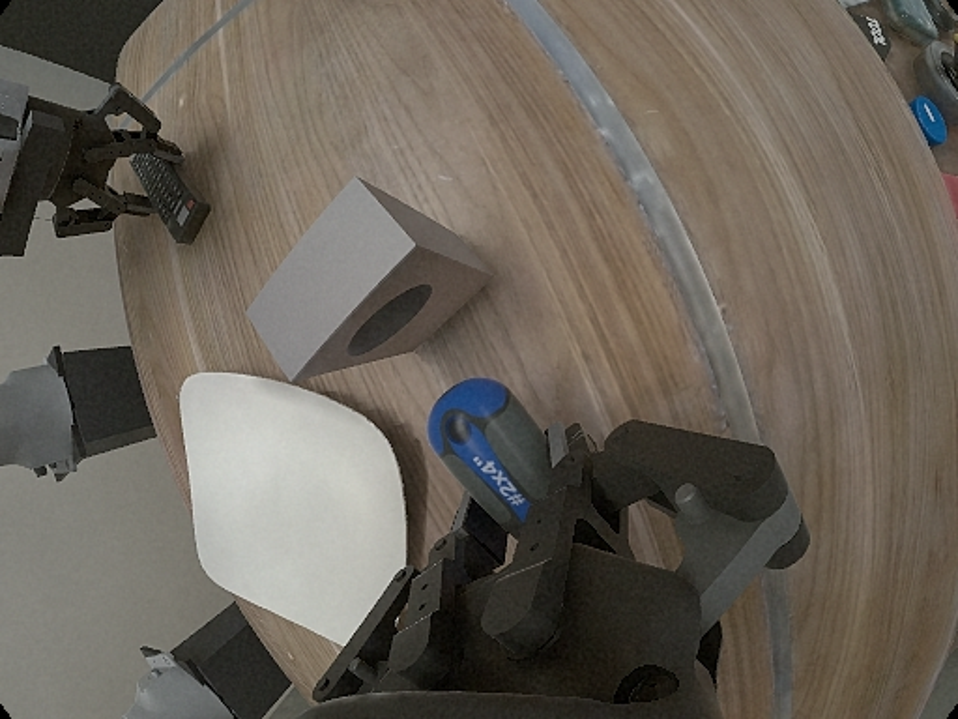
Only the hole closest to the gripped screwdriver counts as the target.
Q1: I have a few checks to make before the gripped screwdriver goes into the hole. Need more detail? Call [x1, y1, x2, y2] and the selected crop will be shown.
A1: [290, 170, 670, 550]
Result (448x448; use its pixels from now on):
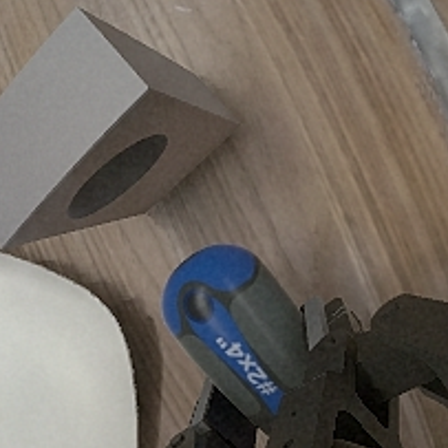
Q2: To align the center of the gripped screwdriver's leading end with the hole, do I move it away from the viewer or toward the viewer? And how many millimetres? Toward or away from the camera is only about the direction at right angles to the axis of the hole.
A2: Unclear from this view: somewhere between 6 mm toward and 6 mm away. I'd look again from closer, or from another side.
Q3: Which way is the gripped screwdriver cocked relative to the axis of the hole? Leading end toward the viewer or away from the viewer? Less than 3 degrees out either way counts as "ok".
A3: ok
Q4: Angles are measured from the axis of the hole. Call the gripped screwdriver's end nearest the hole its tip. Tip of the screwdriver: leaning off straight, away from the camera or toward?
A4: Away
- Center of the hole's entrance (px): (118, 178)
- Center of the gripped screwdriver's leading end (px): (186, 259)
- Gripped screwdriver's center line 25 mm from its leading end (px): (234, 319)
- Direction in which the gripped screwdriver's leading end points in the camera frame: [-0.62, -0.77, 0.11]
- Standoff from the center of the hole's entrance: 36 mm
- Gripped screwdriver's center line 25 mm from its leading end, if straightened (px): (235, 318)
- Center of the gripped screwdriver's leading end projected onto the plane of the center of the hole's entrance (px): (117, 175)
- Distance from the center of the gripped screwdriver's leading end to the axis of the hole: 3 mm
